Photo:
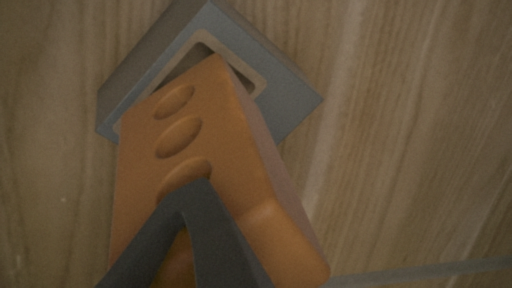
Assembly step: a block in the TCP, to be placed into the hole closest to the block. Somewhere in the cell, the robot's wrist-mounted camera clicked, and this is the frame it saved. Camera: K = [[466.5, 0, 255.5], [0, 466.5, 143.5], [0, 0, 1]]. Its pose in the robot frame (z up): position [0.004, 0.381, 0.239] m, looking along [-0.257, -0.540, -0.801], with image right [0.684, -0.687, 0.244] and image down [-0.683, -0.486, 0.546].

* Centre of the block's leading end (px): (191, 110)
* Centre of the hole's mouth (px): (191, 106)
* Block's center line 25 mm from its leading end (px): (196, 137)
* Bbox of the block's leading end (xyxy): [121, 49, 257, 165]
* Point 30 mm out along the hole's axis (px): (200, 139)
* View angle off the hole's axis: 30°
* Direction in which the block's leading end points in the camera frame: [-0.20, -0.52, 0.83]
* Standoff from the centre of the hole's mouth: 6 mm
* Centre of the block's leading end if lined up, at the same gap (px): (192, 111)
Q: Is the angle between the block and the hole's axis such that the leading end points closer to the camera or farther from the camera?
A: Farther
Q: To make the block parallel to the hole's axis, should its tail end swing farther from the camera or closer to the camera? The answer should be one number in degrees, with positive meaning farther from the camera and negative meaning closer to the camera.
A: 3
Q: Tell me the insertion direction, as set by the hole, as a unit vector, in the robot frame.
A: [0.00, 0.00, -1.00]
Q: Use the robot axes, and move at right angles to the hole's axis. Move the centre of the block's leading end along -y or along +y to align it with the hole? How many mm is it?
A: 1 mm -y
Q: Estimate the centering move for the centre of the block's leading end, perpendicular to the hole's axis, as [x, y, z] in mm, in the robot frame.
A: [0.0, -0.7, 0.0]
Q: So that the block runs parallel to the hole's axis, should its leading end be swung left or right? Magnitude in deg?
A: 2° left
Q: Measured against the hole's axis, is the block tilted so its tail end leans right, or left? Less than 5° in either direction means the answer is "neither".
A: neither
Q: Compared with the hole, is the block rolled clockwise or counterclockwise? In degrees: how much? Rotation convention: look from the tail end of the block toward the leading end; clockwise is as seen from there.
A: 15° clockwise
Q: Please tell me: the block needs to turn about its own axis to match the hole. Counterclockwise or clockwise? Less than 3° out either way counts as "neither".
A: Counterclockwise
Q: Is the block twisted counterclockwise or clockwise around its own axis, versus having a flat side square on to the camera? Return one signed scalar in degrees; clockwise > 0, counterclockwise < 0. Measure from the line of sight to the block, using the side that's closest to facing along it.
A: -26
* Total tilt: 3°
